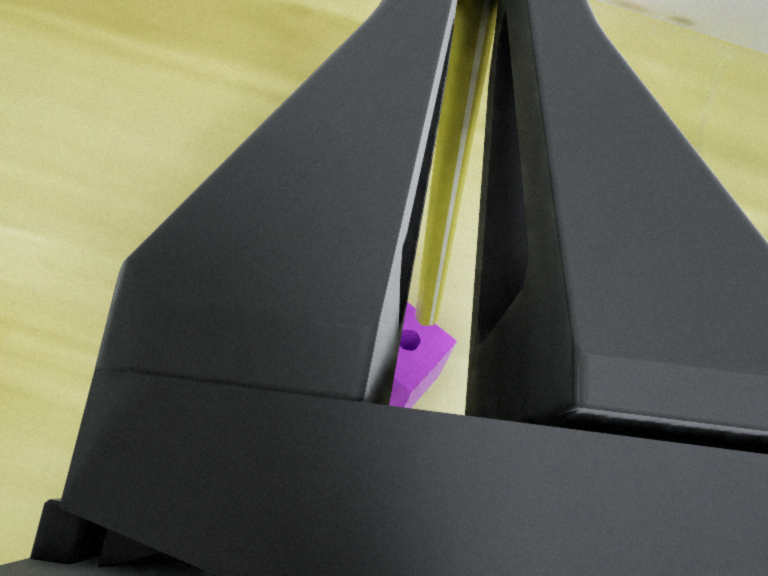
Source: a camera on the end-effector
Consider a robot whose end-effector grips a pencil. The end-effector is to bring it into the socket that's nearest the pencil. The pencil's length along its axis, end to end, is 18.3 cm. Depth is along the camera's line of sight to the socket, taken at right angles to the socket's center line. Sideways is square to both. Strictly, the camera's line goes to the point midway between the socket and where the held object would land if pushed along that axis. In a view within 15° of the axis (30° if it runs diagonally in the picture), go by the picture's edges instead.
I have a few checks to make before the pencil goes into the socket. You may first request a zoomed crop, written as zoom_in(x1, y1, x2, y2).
zoom_in(350, 260, 510, 420)
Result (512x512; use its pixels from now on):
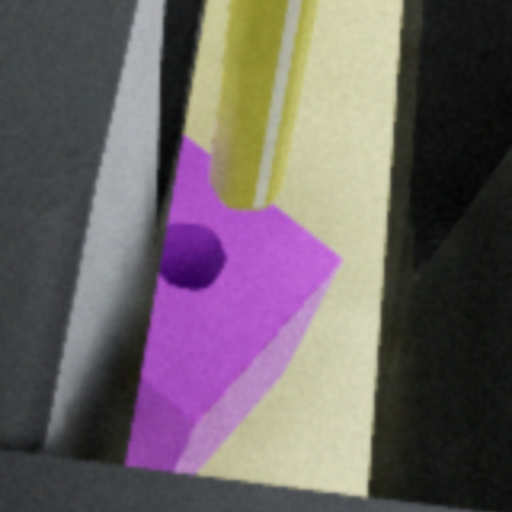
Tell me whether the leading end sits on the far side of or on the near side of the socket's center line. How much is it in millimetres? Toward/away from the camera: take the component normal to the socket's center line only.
4.3 mm to the near side
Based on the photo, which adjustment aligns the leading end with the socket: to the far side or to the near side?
far side
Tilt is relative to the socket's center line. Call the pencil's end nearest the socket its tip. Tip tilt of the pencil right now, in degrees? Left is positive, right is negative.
-5.8°
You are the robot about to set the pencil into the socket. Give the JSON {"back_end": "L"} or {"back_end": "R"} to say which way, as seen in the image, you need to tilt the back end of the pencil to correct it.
{"back_end": "R"}
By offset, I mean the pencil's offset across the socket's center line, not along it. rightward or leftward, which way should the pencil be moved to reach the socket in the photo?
leftward
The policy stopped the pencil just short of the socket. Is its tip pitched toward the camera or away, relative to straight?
Its tip is pitched away from the camera.
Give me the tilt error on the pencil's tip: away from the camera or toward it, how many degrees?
Away from the camera, 4.9°
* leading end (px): (246, 178)
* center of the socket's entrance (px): (188, 255)
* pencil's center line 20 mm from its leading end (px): (261, 82)
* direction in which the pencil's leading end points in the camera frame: [-0.01, 0.49, 0.87]
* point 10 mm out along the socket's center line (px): (203, 214)
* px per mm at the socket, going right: 8.8
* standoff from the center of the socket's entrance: 27.3 mm
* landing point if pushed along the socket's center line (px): (199, 295)
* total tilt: 7.6°
